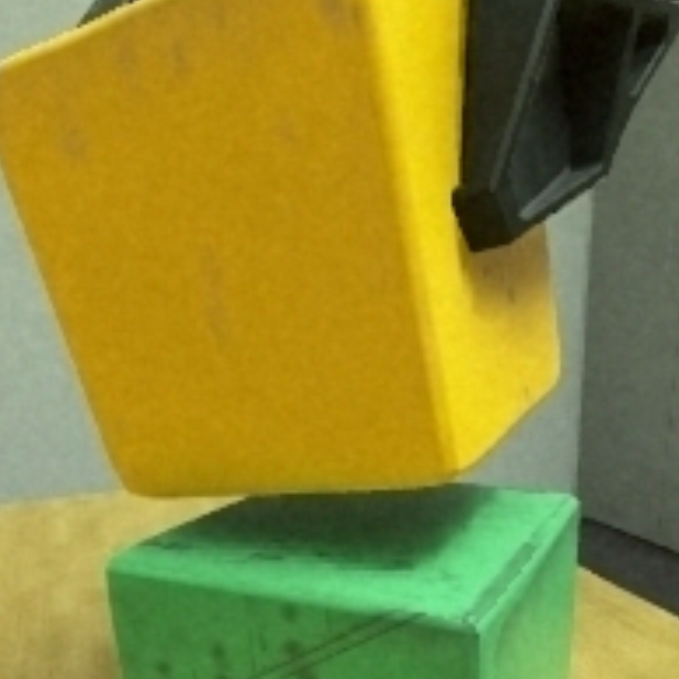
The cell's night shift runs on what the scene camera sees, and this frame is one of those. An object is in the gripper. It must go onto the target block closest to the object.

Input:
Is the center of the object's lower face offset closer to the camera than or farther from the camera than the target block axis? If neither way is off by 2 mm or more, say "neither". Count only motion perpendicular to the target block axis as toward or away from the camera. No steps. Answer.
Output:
farther
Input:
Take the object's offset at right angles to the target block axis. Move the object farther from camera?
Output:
No
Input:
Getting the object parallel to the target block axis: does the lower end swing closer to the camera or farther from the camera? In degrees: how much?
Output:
closer, 2°
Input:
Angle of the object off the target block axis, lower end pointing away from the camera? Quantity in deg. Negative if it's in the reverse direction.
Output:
+2
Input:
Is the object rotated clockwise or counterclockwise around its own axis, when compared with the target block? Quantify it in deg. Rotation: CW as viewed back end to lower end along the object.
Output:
clockwise, 1°
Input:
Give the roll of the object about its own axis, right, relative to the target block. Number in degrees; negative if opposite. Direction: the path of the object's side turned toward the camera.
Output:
-1
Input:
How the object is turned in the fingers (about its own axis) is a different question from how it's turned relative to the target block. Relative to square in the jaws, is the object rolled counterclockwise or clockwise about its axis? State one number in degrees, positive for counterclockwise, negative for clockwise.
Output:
+1
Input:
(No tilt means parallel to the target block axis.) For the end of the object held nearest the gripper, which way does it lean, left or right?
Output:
left
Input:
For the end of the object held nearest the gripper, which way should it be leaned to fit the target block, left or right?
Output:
right
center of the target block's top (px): (370, 519)
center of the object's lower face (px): (364, 438)
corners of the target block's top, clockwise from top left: (90, 556), (310, 466), (583, 491), (485, 621)
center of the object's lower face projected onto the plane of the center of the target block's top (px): (367, 498)
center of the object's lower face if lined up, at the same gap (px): (367, 453)
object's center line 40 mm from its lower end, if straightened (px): (347, 46)
